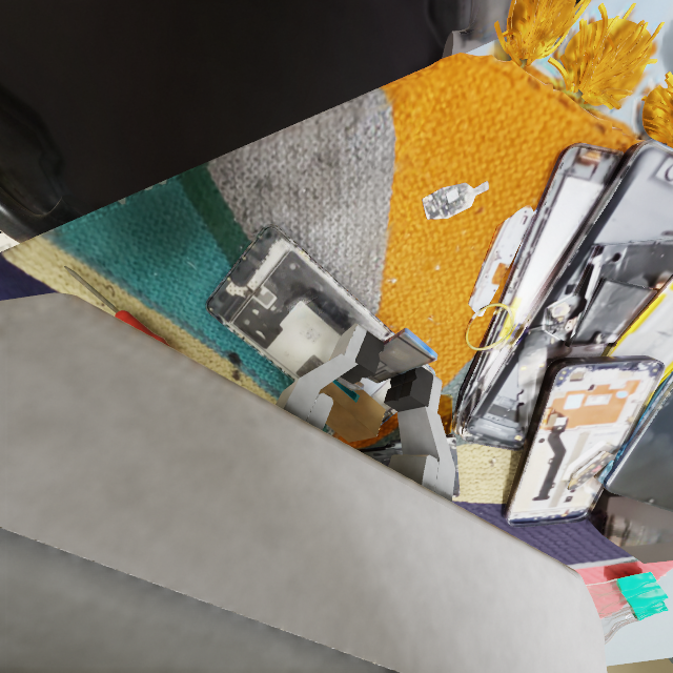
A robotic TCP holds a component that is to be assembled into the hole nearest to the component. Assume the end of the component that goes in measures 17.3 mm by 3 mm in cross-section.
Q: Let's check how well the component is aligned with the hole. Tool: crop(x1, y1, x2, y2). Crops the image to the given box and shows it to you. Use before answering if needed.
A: crop(280, 320, 440, 480)
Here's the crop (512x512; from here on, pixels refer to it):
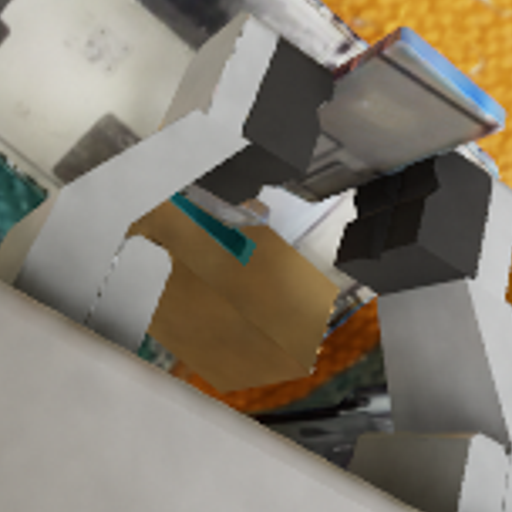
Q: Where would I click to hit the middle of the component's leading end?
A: (202, 203)
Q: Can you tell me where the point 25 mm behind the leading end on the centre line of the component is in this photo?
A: (275, 168)
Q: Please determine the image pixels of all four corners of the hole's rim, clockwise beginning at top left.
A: (177, 178), (247, 240), (239, 258), (167, 195)
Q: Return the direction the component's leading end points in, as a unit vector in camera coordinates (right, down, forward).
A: [-0.44, 0.37, 0.82]
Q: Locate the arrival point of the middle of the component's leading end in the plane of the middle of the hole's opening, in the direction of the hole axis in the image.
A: (188, 210)
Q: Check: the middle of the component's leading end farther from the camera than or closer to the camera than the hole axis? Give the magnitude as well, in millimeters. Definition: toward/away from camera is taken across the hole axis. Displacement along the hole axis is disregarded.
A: 3.6 mm closer
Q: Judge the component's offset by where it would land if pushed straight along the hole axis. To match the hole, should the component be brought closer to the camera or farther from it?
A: Farther
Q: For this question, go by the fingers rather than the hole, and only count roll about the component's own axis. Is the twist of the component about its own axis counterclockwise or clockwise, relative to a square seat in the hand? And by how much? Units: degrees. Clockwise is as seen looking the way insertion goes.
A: 1° clockwise
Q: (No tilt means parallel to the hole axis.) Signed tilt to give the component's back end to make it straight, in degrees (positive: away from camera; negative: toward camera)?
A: +10°
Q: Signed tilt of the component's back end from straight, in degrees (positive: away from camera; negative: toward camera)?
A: -10°
